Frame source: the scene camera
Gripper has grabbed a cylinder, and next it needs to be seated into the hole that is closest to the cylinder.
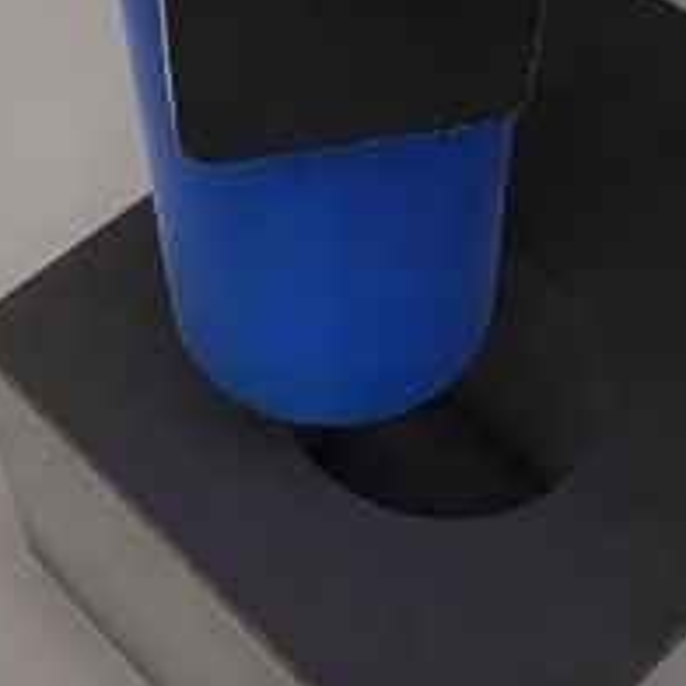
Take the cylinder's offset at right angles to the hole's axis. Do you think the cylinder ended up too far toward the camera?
No

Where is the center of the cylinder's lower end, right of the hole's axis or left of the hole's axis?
Left

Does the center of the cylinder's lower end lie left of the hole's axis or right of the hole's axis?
Left

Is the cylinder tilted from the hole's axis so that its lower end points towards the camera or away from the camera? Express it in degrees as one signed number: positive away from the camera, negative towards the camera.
0
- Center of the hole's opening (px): (438, 370)
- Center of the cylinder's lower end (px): (330, 290)
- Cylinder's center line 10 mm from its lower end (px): (328, 224)
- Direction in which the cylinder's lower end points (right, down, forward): [0.10, 0.63, 0.77]
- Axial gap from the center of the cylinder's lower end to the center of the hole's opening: 3.6 mm
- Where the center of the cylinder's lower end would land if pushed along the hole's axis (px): (330, 313)
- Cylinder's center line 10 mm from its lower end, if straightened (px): (331, 223)
